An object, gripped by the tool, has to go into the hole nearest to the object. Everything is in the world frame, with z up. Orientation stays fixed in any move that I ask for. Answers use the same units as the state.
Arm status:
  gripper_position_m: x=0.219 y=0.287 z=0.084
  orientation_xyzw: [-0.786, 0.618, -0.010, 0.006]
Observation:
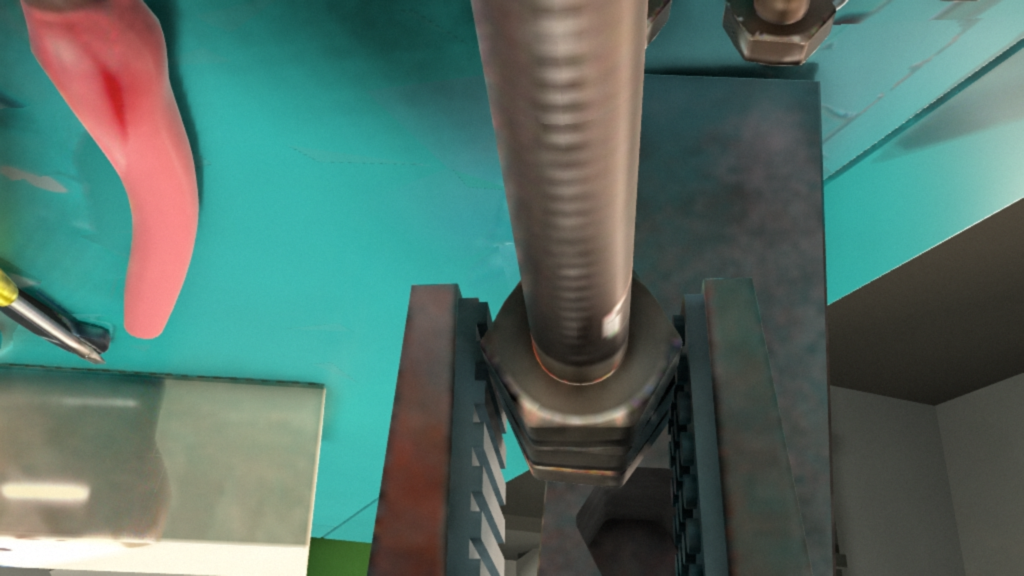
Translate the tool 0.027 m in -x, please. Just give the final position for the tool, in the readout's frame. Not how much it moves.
x=0.192 y=0.287 z=0.084
